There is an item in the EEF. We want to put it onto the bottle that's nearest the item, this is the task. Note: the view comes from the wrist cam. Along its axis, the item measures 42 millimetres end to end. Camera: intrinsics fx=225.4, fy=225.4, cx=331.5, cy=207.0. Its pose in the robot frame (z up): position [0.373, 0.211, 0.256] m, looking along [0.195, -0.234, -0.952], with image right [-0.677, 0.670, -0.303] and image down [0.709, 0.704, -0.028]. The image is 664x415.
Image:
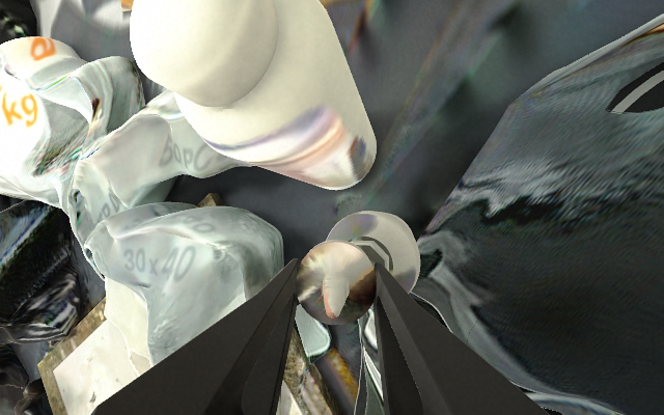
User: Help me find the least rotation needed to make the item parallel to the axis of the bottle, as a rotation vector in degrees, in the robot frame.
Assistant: [11, 10, 0]
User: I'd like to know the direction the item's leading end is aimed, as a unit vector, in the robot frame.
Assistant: [0.17, -0.19, -0.97]
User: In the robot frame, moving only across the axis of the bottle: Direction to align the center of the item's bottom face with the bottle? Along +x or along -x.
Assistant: -x
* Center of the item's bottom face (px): (336, 275)
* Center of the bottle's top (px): (360, 269)
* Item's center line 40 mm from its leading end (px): (333, 310)
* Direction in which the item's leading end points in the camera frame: [0.05, 0.02, 1.00]
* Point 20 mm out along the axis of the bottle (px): (352, 278)
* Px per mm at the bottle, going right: 1.8
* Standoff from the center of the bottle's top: 15 mm
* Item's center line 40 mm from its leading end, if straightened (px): (303, 306)
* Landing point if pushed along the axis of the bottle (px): (343, 269)
